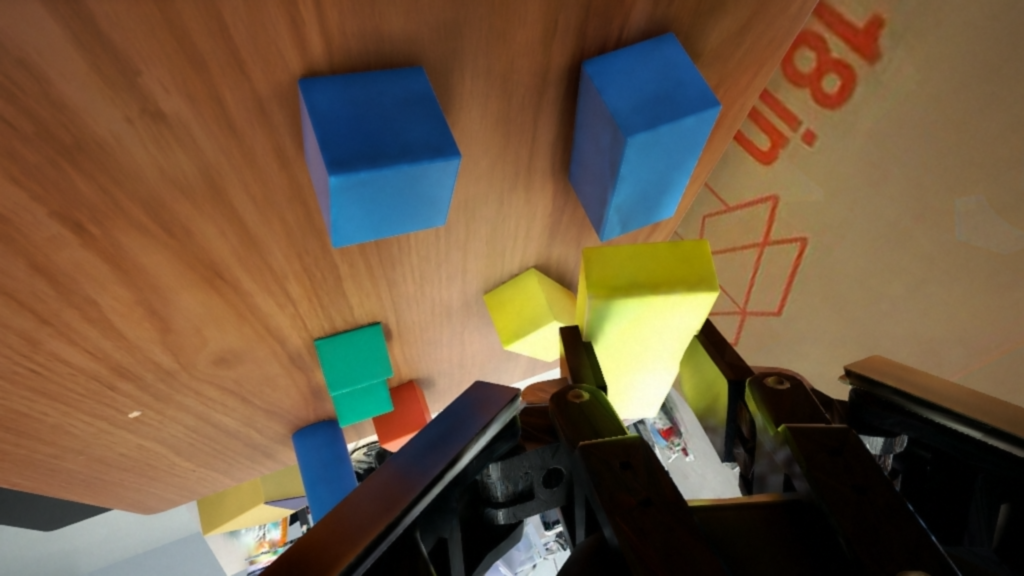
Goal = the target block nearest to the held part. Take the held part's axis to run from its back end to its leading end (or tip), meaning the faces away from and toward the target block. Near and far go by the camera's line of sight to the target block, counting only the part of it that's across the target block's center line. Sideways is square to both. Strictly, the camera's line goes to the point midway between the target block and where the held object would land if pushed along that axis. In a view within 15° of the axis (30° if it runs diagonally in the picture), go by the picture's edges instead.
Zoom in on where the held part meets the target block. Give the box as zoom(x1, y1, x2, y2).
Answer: zoom(320, 0, 790, 470)
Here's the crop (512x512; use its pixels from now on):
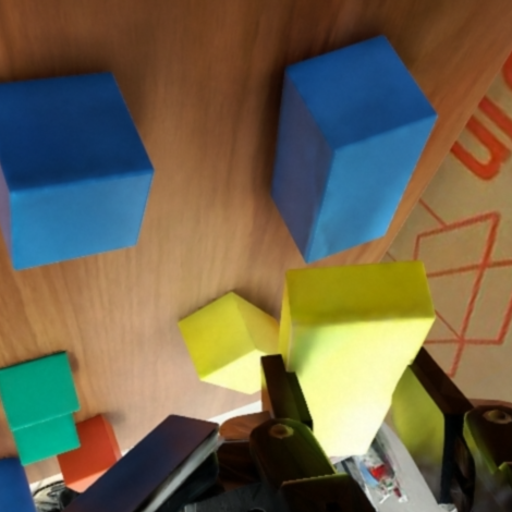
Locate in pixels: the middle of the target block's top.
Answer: [363, 200]
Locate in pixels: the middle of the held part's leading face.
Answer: [330, 355]
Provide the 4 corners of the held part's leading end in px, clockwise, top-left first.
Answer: [285, 267], [423, 258], [359, 411], [270, 417]
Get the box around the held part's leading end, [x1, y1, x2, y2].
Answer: [270, 258, 423, 417]
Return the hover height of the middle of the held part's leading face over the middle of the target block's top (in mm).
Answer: 35.6 mm
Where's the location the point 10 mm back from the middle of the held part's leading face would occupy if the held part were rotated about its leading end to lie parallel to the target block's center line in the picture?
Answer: [346, 388]
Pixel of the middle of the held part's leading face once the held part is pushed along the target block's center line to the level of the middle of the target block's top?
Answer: [276, 247]
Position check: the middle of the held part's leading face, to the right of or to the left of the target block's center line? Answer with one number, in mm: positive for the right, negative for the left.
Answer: -27.7
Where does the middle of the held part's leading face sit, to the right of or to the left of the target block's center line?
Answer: Left
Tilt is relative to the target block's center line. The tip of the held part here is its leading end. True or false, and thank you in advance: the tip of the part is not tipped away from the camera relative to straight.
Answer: False
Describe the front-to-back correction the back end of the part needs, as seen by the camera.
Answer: Leaning away from the camera
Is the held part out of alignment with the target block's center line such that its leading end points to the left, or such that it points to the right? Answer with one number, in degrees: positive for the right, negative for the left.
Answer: 15
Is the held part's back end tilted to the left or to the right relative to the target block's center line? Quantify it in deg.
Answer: Left, 15°
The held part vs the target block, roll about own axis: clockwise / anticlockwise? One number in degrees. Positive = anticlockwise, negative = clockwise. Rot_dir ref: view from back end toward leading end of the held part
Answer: 0
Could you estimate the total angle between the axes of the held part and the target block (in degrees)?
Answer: 19°
